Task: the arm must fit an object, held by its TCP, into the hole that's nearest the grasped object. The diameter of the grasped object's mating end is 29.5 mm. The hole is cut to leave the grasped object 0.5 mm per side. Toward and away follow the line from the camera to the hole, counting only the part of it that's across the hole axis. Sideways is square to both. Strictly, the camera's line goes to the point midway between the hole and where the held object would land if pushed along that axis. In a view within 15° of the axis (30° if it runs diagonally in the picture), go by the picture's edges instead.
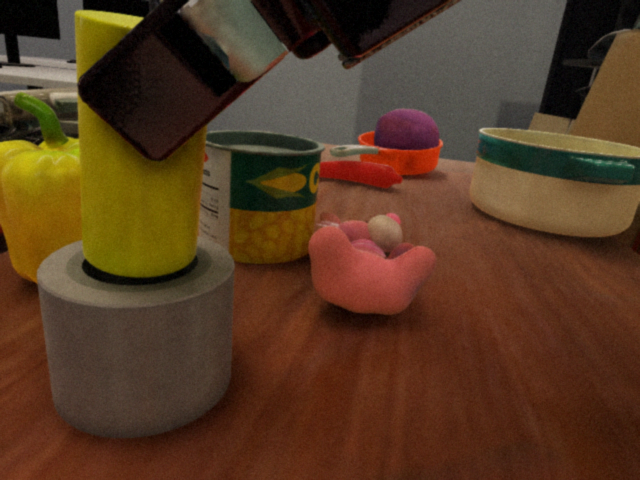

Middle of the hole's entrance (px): (142, 261)
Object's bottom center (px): (141, 249)
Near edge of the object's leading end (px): (142, 278)
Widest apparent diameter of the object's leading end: 113 px
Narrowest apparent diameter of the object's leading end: 53 px
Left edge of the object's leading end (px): (82, 249)
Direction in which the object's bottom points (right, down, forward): [-0.19, 0.88, 0.44]
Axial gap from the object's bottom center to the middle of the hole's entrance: 4 mm
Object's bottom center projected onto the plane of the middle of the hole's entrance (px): (142, 261)
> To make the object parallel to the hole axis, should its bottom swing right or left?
Right
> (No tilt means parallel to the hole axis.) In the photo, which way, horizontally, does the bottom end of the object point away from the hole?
Left
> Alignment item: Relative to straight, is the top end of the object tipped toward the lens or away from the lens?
The top end is tipped 8° toward the lens.
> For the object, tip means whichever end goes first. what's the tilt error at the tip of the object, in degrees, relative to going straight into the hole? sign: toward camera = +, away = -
-8°
